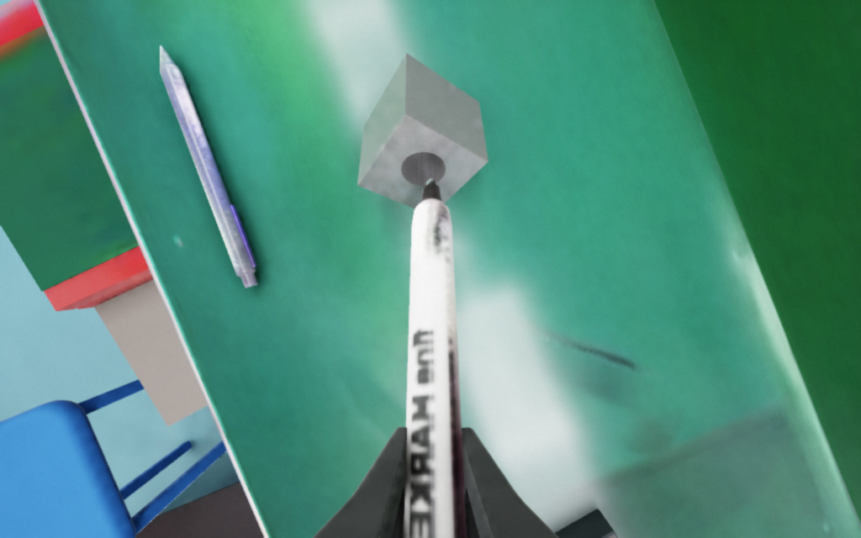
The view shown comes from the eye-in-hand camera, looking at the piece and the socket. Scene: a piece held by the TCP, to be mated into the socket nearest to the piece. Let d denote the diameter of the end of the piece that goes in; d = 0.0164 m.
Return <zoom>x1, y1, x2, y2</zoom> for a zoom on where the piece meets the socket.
<zoom>330, 140, 500, 310</zoom>
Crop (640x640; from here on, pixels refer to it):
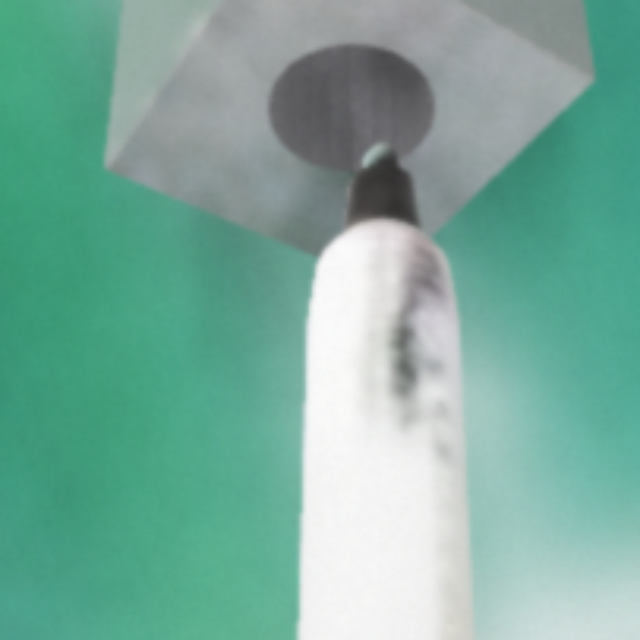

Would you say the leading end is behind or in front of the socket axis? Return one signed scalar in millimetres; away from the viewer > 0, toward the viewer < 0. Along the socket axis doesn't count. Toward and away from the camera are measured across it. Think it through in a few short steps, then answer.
Leading end at (381, 148), socket at (351, 111)
Gap along the axis ≈ 2.5 mm
Pushed straight in, it lands at (381, 132)
Its miss has a component of 22.2 px away from the viewer
Scale that way ≈ 6.32 px/mm
Offset = 22.2 / 6.32 = 3.5 mm
So: 3.5

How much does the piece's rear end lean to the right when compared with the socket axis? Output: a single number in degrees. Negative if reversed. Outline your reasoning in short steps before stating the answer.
Leading end at (381, 148)
50 mm back along its center line: (385, 515)
If it were straight, that would be at (394, 519)
The difference has a component of 9.3 px to the left
At about 10.1 px/mm, that's 9.3 / 10.1 = 0.9 mm
Its rear end leans asin(0.9 / 50) = 1° that way, so its leading end points to the right
So: -1

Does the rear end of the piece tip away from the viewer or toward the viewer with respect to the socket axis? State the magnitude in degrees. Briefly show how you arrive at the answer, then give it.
Leading end at (381, 148)
50 mm back along its center line: (385, 515)
If it were straight, that would be at (394, 519)
The difference has a component of 3.9 px toward the viewer
At about 4.84 px/mm, that's 3.9 / 4.84 = 0.8 mm
Its rear end leans asin(0.8 / 50) = 1° that way, so its leading end points away from the viewer
So: 1° toward
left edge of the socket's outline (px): (267, 113)
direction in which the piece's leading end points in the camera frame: [-0.01, -0.86, 0.51]
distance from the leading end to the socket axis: 4.9 mm
